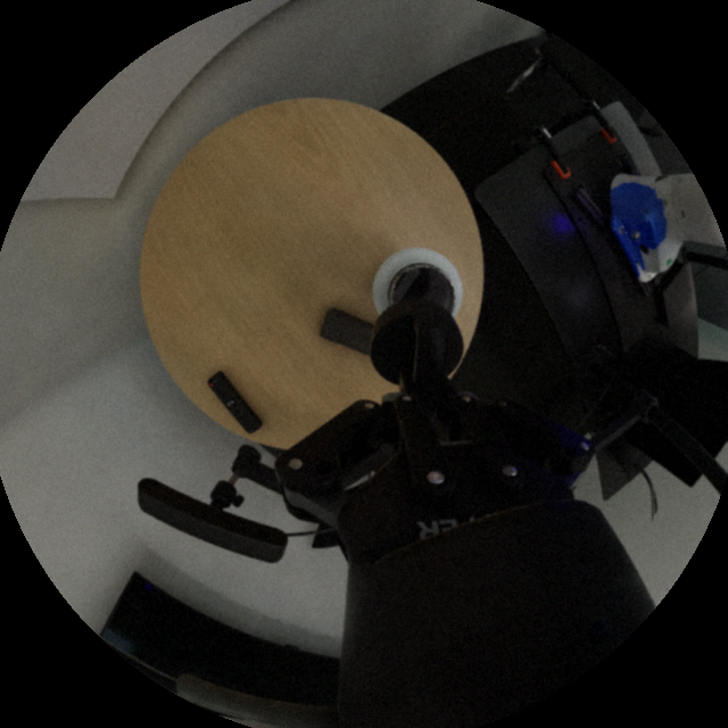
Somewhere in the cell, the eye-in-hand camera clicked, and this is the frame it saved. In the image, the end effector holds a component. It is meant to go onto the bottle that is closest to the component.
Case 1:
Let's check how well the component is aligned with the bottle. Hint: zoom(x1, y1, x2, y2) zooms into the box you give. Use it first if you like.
zoom(310, 170, 530, 390)
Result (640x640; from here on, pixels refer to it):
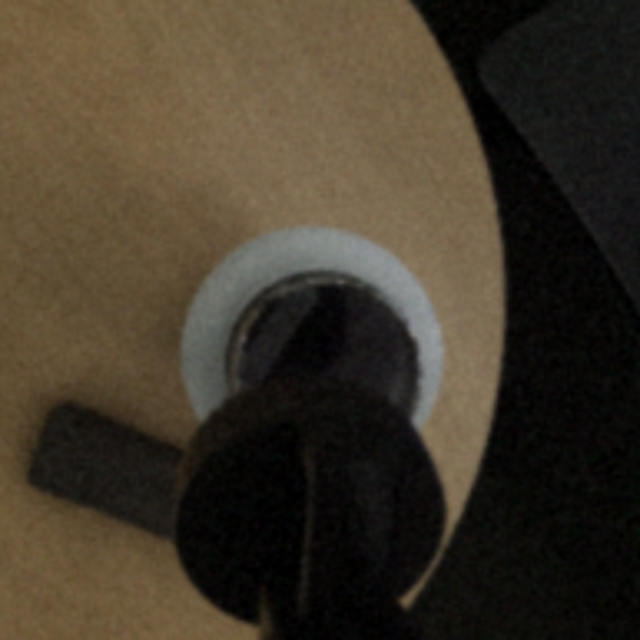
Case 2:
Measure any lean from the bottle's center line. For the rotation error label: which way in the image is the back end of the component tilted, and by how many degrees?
Right, 2°
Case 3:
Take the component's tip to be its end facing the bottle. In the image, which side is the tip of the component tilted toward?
Left
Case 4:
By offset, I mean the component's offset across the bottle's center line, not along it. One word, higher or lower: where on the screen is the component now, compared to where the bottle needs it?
lower
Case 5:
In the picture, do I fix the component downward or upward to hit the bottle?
Fix it upward in the picture.
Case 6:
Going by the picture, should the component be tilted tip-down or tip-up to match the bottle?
tip-down
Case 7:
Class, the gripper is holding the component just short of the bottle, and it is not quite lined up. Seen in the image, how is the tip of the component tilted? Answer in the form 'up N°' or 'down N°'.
up 17°
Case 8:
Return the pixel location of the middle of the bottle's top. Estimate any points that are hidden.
(329, 374)
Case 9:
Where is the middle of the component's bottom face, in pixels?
(303, 487)
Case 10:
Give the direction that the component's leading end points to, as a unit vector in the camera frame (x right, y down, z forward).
[0.04, -0.64, 0.76]
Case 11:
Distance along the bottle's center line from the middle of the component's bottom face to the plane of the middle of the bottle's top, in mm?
Hard to tell when looking along the axis: probably 9 to 33 mm. A look from the side would help.
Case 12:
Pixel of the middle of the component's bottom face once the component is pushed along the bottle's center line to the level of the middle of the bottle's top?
(294, 459)
